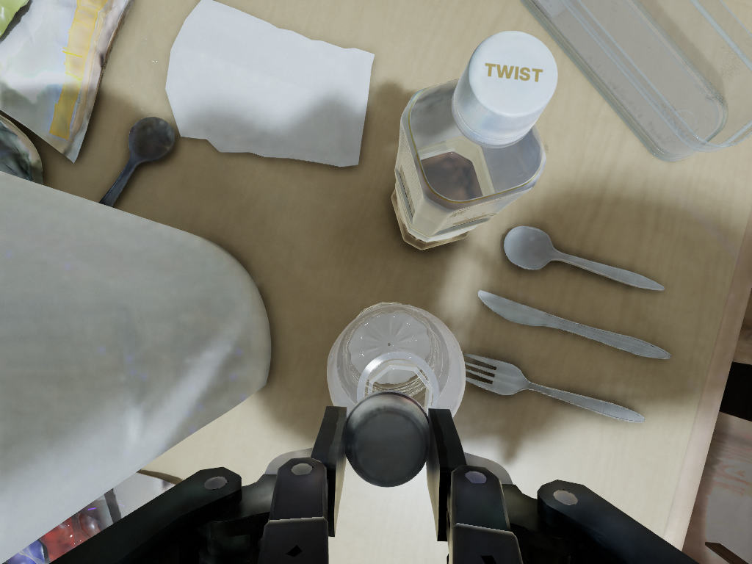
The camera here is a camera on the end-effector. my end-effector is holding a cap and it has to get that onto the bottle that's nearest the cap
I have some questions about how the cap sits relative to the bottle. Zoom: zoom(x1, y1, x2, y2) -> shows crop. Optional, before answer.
zoom(270, 310, 480, 520)
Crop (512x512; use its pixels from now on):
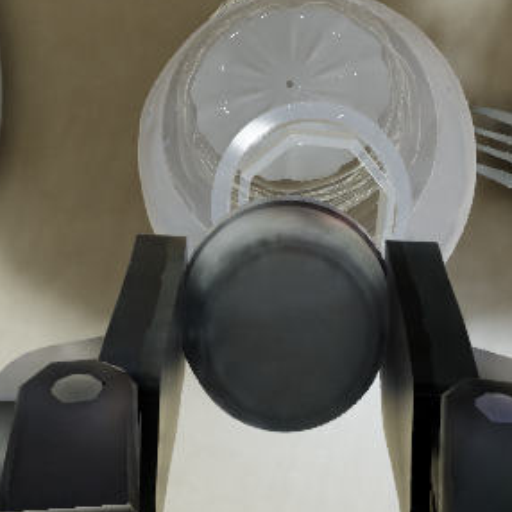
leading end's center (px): [285, 303]
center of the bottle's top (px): [315, 214]
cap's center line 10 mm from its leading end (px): [287, 329]
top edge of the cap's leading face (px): [285, 194]
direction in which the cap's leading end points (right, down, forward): [0.00, 0.02, 1.00]
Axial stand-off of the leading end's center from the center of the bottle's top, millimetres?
Can't tell exactly when looking along the axis: roughly 0 to 15 mm. A look from the side would help.
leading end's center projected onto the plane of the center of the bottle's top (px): [283, 285]
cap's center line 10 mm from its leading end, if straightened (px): [286, 328]
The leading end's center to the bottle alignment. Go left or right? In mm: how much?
right, 4.6 mm
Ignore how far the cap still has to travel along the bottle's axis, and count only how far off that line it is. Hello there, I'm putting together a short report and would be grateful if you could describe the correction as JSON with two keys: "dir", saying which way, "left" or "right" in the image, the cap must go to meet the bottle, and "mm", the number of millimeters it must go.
{"dir": "right", "mm": 4.6}
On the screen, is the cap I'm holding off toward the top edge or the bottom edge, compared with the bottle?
bottom
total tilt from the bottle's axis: 1°
